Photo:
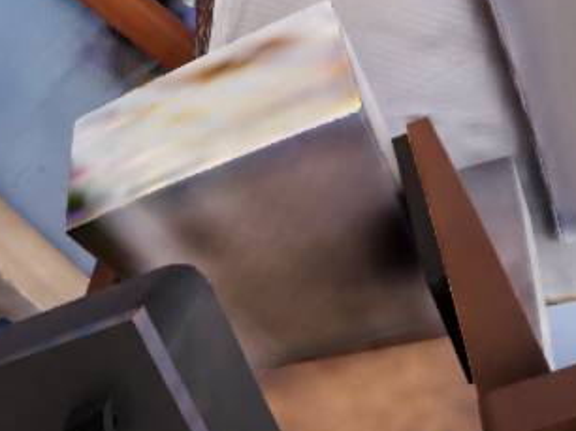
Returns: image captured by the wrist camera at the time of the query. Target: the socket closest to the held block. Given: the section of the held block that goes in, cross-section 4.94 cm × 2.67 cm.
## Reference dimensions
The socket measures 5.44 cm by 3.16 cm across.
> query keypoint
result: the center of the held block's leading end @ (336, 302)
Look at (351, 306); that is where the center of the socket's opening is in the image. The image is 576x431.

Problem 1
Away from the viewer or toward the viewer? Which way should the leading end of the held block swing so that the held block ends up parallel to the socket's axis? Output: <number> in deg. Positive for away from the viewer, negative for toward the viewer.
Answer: -18

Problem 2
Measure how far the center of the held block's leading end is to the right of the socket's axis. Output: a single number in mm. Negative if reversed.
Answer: -2.7

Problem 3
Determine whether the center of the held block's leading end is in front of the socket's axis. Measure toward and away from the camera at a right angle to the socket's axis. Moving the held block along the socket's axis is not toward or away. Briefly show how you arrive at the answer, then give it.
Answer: Leading end at (336, 302), socket at (351, 306)
Gap along the axis ≈ 4.5 mm
Pushed straight in, it lands at (343, 315)
Its miss has a component of 4.9 px toward the viewer
Scale that way ≈ 2.8 px/mm
Offset = 4.9 / 2.8 = 1.8 mm
So: yes

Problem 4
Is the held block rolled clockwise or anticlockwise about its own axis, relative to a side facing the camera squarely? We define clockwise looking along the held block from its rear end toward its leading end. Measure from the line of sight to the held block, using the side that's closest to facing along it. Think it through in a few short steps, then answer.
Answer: Across its leading end, its midline runs from (238, 333) to (439, 268)
Square to the camera, that would run from (249, 365) to (422, 238)
So it's rolled about 22° clockwise
So: clockwise

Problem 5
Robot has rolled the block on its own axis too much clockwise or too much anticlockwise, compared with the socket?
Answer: anticlockwise
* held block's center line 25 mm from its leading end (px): (294, 246)
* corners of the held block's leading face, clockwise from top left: (234, 286), (425, 221), (453, 320), (244, 384)
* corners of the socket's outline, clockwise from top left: (259, 284), (462, 234), (468, 332), (236, 378)
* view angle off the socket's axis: 50°
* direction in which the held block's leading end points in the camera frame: [0.40, 0.47, 0.79]
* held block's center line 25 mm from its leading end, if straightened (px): (289, 219)
